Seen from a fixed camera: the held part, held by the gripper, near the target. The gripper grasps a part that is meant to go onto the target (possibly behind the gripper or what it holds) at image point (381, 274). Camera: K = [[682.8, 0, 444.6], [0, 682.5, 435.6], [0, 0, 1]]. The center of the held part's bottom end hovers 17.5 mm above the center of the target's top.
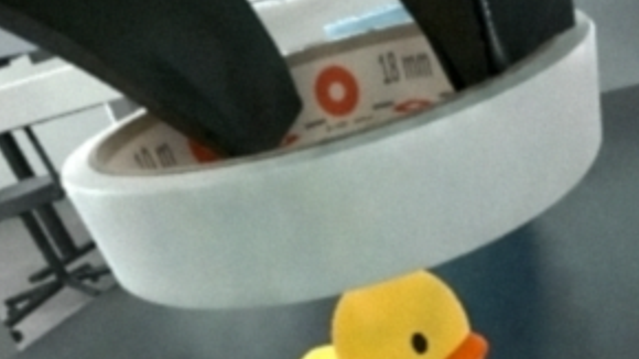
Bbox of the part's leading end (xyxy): [118, 100, 599, 316]
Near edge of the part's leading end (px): (388, 289)
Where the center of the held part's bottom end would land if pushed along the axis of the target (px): (383, 273)
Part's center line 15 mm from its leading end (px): (329, 98)

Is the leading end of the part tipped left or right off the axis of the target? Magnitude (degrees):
Left, 1°

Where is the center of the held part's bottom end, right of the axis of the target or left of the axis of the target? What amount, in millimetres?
Right, 0.5 mm

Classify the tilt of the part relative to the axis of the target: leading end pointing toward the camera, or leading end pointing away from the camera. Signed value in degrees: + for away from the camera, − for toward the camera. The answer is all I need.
6
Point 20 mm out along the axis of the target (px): (348, 172)

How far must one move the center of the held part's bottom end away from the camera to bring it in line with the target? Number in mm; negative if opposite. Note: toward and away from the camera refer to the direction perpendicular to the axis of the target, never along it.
-0.4
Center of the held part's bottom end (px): (355, 185)
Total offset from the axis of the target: 0.6 mm
